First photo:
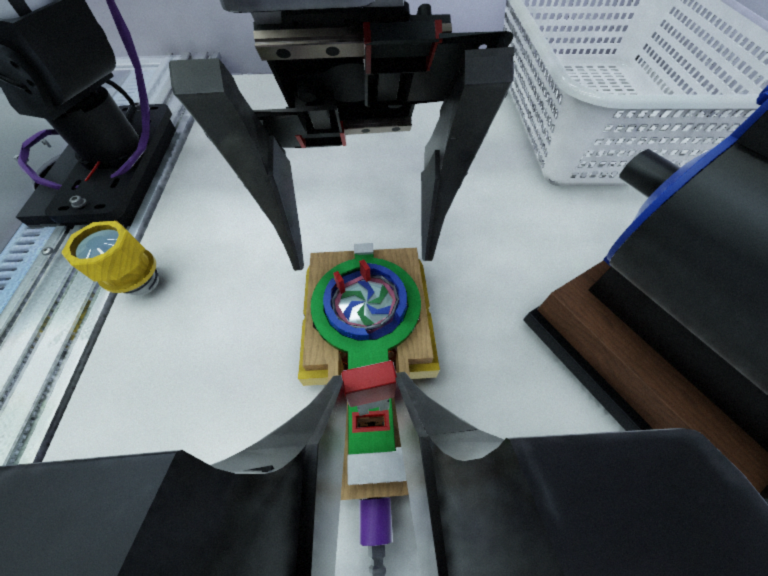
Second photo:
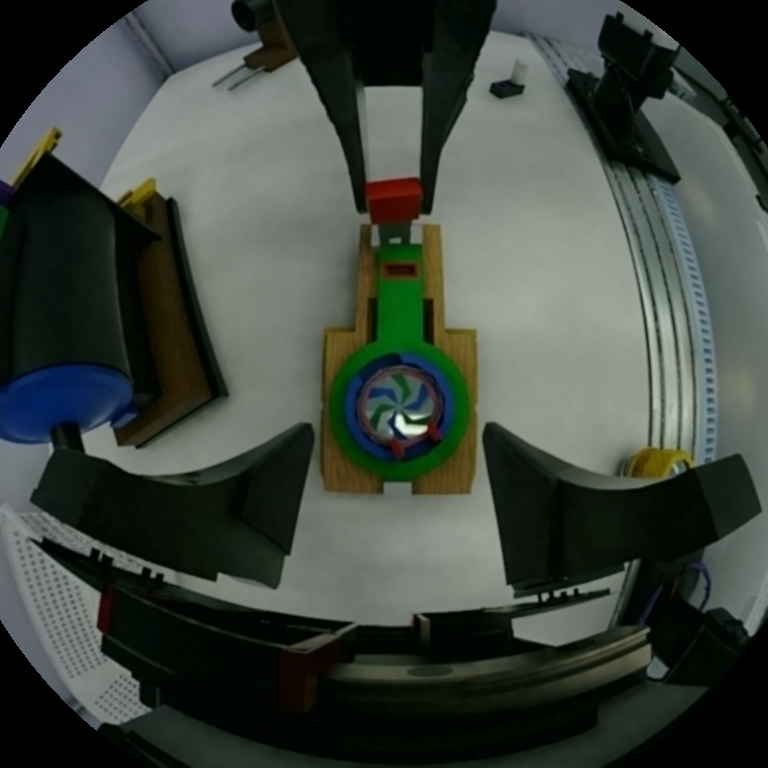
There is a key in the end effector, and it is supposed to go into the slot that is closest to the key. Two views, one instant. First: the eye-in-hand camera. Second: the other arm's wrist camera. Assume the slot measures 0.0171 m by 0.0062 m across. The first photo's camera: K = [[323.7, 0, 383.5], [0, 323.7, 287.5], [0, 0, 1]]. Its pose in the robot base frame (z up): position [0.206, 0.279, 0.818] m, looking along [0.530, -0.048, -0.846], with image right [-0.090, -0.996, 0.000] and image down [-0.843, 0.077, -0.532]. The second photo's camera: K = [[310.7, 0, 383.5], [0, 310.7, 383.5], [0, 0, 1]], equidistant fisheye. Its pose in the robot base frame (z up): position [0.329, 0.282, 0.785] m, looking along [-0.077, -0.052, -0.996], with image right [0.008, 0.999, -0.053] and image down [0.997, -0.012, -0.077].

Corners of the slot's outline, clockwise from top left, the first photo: (356, 416), (384, 414), (385, 425), (356, 427)
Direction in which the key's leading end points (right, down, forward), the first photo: [0.01, 0.57, 0.82]
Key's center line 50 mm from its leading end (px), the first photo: (369, 377)
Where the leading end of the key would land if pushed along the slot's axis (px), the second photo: (396, 270)
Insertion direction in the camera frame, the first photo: [0.00, 0.53, 0.85]
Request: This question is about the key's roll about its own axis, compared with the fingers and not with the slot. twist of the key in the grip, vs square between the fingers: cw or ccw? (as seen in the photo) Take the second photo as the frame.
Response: ccw
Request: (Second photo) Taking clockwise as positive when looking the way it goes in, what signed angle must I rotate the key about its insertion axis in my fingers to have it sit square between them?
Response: 10°
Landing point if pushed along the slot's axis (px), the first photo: (375, 420)
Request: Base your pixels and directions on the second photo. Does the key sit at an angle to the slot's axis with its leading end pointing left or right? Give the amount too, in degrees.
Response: 0 deg
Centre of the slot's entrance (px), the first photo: (370, 421)
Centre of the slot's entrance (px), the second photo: (400, 270)
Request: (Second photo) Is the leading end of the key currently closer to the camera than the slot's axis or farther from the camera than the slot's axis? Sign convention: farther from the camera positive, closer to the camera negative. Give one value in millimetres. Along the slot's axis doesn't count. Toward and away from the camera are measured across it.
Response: 0
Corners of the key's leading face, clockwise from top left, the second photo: (381, 244), (407, 240), (408, 246), (382, 249)
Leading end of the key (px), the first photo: (373, 409)
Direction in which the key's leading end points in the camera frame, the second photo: [0.05, 0.03, 1.00]
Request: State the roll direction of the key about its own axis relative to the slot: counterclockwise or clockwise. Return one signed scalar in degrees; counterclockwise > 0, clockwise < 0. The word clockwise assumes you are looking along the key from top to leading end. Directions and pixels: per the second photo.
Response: 9
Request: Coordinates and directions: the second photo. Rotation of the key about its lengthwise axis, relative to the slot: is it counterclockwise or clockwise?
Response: Counterclockwise
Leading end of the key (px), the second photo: (394, 245)
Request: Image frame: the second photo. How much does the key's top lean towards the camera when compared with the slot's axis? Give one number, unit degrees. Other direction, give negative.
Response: 3
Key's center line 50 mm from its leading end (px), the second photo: (393, 190)
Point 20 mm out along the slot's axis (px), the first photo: (369, 414)
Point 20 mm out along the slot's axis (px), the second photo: (400, 255)
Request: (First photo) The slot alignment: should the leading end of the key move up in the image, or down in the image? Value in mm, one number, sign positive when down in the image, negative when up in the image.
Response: 0
